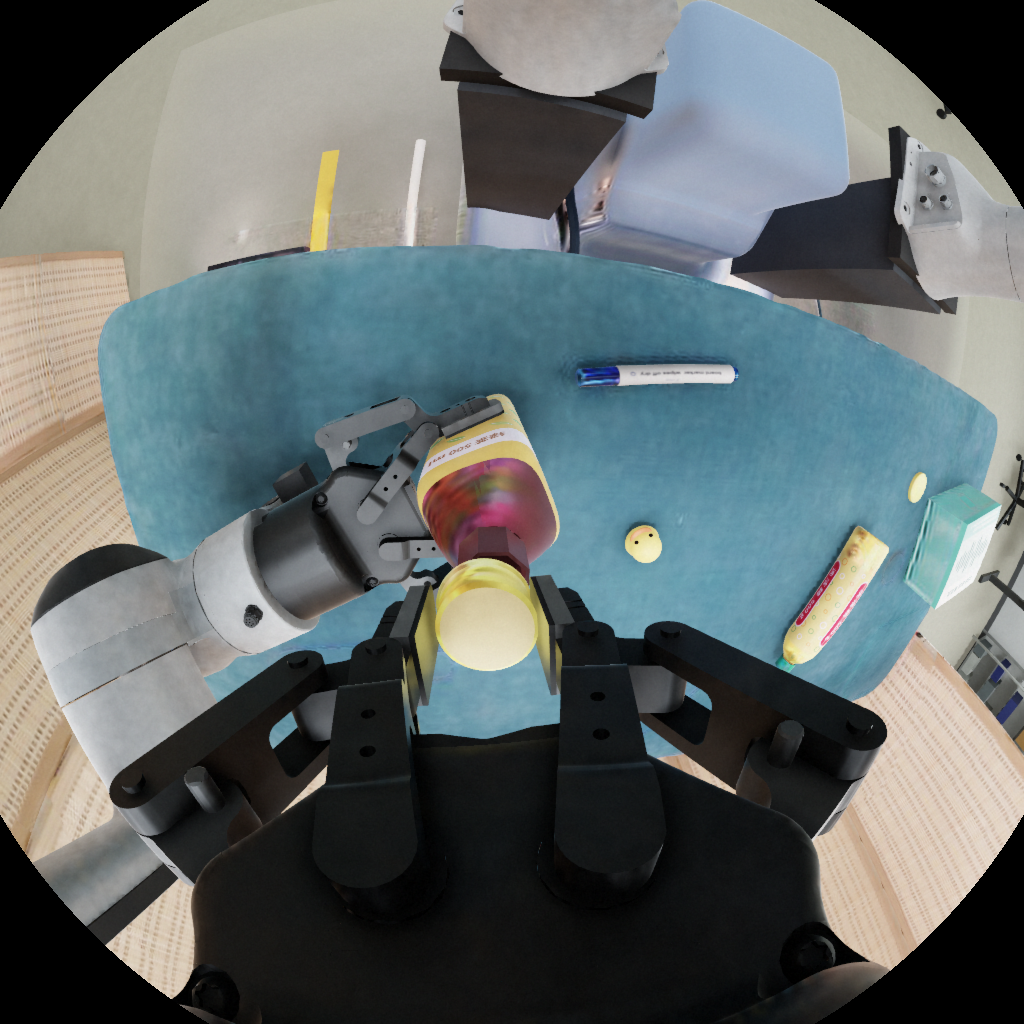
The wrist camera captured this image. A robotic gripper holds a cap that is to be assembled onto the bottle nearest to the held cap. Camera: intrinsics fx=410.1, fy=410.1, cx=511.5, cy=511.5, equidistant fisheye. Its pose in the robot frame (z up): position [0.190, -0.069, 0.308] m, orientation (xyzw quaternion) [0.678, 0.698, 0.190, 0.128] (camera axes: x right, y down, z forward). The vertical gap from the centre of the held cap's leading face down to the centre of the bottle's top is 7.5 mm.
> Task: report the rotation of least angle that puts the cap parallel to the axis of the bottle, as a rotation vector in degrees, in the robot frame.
[0, 17, 0]

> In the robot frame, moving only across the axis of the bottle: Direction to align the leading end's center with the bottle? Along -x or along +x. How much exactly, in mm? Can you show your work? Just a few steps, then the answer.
Move right ≈ 3.7 mm, along [-0.06, 1.00, 0.00]
Move farther from the camera ≈ -3.0 mm, along [1.00, 0.06, 0.00]
x: 3.7 × -0.06 + -3.0 × 1.0 = -3.2 mm
Answer: 3.2 mm -x

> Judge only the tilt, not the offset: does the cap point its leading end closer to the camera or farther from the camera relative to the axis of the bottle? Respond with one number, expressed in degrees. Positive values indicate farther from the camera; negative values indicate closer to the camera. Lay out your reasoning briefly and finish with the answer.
If it were straight, the cap would be seen about 39° from end-on
It's seen about 22° from end-on
Its back end leans 39 - 22 = 17° closer to the camera, so its leading end points farther from the camera
Answer: 17

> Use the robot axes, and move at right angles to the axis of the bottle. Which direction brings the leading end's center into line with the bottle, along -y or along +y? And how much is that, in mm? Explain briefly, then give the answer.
Move right ≈ 3.7 mm, along [-0.06, 1.00, 0.00]
Move farther from the camera ≈ -3.0 mm, along [1.00, 0.06, 0.00]
y: 3.7 × 1.0 + -3.0 × 0.06 = 3.5 mm
Answer: 3.5 mm +y

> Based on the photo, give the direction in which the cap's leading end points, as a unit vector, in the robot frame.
[0.29, 0.01, -0.96]

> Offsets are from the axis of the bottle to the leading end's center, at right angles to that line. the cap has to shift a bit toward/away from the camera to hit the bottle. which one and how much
toward, 3.0 mm

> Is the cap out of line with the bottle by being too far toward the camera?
No

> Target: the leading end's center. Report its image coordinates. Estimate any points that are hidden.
(484, 602)

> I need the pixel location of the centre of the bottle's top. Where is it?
(493, 582)

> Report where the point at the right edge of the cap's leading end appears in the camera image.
(531, 599)

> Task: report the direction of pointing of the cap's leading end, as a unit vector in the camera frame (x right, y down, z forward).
[-0.08, -0.16, 0.98]

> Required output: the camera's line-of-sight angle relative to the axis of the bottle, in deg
36

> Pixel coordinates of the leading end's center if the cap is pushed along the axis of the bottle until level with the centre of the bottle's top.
(483, 589)

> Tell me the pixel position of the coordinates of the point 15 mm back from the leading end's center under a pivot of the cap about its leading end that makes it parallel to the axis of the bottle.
(485, 631)
